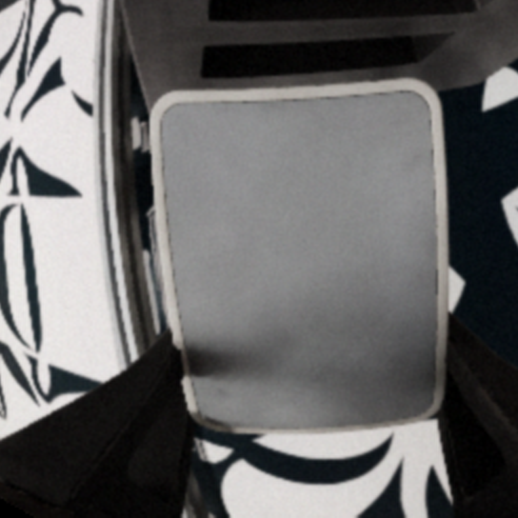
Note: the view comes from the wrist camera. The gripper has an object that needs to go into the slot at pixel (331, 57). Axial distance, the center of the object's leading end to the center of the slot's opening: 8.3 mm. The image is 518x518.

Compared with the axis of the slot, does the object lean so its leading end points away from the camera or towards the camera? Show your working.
If it were straight, the object would be seen about 73° from end-on
It's seen about 88° from end-on
Its back end leans 88 - 73 = 15° away from the camera, so its leading end points towards the camera
=> towards

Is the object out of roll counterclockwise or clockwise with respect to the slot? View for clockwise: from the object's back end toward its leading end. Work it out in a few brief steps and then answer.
Across its leading end, its midline runs from [175, 91] to [414, 78]
Matched to the slot, that would run from [169, 90] to [401, 80]
So it's rolled about 18° counterclockwise
=> counterclockwise

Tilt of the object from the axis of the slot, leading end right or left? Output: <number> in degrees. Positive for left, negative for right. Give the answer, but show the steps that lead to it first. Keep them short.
Leading end at [294, 87]
50 mm back along its center line: [306, 272]
If it were straight, that would be at [330, 285]
The difference has a component of 25.9 px left
At about 4.13 px/mm, that's 25.9 / 4.13 = 6.3 mm
Its back end leans asin(6.3 / 50) = 7° that way, so its leading end points right
=> -7

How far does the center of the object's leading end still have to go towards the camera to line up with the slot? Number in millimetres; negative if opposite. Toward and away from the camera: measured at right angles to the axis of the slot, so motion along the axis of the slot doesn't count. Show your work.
Leading end at [294, 87], slot at [331, 57]
Gap along the axis ≈ 8.3 mm
Pushed straight in, it lands at [288, 57]
Its miss has a component of 8.0 px towards the camera
Scale that way ≈ 1.33 px/mm
Offset = 8.0 / 1.33 = 6.0 mm
=> -6.0

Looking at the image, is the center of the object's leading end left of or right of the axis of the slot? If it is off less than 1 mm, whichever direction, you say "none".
left
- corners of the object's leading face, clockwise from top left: [161, 89], [425, 75], [405, 79], [187, 92]
